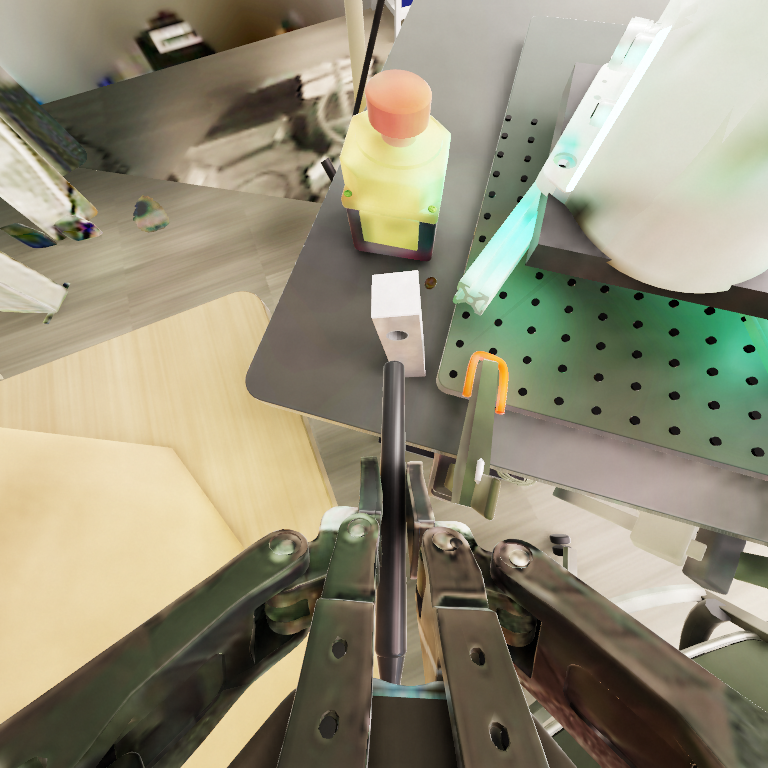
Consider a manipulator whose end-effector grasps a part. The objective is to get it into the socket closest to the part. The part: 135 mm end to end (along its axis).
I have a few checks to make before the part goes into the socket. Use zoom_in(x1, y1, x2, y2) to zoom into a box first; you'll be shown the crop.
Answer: zoom_in(310, 300, 470, 460)
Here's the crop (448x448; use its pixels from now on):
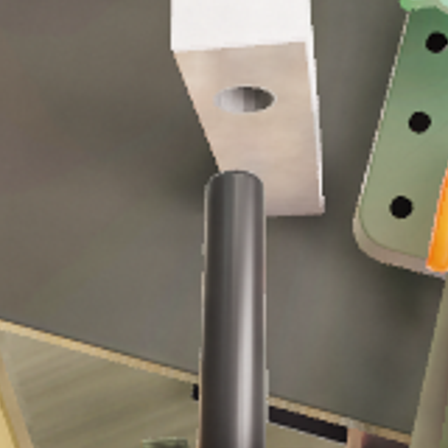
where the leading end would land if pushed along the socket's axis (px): (234, 94)
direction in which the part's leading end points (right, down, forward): [0.02, -0.87, 0.49]
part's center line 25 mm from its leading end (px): (234, 300)
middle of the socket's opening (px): (244, 100)
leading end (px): (235, 180)
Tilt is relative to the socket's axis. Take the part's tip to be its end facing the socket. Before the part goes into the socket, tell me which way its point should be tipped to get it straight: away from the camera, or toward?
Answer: Toward
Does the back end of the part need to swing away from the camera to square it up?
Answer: Yes
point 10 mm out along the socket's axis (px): (245, 146)
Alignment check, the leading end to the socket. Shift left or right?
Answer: right
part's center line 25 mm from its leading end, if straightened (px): (236, 309)
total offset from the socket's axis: 3 mm
